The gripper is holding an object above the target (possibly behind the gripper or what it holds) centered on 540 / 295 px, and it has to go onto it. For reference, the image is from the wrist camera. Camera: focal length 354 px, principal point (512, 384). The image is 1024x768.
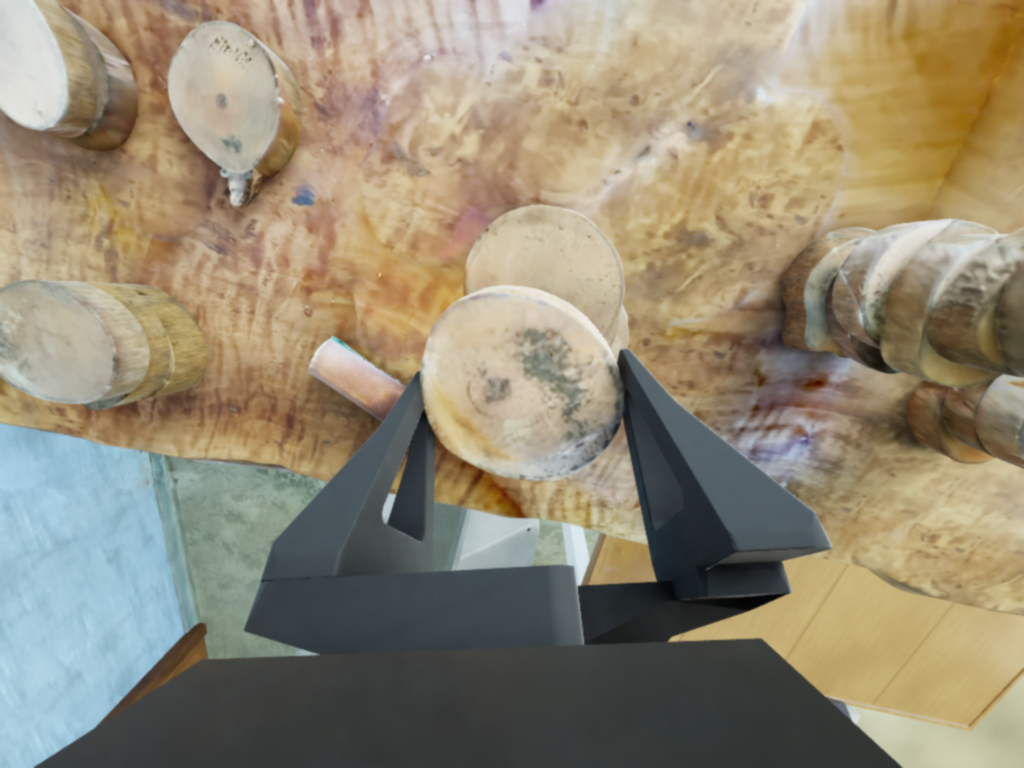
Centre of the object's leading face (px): (526, 374)
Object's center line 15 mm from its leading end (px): (526, 386)
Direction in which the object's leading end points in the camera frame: [0.03, -0.35, 0.94]
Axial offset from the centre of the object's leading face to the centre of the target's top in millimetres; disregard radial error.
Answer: Hard to tell from nearly end-on: about 7 to 25 mm. A look from the side would help.
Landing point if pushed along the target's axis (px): (526, 363)
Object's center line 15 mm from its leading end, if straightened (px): (526, 384)
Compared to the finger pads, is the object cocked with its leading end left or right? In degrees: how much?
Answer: Left, 0.4 degrees
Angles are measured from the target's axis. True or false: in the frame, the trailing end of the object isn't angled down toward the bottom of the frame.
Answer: False
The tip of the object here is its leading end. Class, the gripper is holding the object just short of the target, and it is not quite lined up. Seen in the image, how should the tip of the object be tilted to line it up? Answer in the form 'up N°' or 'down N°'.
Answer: down 2.9°
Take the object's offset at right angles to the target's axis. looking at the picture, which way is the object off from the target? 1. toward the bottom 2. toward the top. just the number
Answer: 1
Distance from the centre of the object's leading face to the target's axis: 32.0 mm
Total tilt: 3.0 degrees
